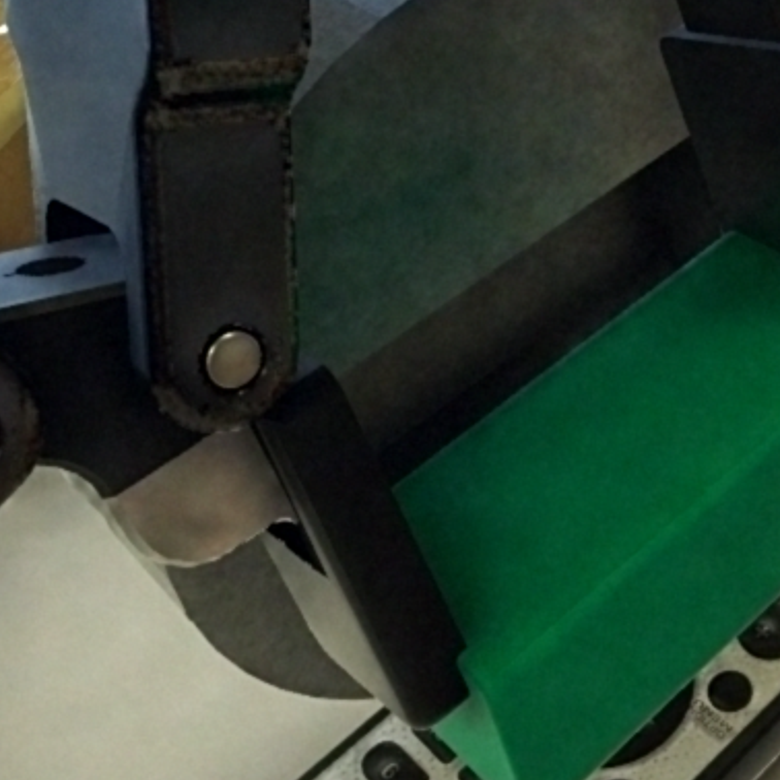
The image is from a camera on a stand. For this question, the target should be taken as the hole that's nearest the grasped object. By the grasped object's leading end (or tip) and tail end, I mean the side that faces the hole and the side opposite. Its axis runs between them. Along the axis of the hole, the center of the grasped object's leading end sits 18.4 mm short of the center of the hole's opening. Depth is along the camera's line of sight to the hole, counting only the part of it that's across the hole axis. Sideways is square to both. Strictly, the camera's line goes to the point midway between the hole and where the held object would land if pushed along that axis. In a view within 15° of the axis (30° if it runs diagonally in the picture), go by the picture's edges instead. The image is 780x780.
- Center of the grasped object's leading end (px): [564, 439]
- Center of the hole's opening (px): [545, 336]
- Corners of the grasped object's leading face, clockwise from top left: [316, 532], [734, 218], [753, 369], [380, 679]
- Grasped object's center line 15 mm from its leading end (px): [655, 506]
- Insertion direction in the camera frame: [-0.69, -0.39, 0.61]
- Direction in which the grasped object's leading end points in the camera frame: [-0.69, -0.38, 0.62]
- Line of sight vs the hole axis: 52°
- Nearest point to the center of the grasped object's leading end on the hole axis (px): [645, 404]
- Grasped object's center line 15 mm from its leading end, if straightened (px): [656, 507]
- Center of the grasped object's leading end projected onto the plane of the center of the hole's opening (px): [464, 366]
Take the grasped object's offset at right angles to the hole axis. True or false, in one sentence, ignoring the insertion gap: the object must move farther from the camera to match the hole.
True, it must move farther from the camera.
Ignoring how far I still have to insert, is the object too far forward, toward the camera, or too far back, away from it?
It's too far forward.
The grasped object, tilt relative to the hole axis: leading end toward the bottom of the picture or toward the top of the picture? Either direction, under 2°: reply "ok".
ok
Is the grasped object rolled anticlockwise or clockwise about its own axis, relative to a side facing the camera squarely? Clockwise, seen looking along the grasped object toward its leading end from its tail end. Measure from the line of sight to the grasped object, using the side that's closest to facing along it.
Clockwise
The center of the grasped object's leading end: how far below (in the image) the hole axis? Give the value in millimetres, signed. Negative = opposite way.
8.8
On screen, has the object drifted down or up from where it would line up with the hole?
Down
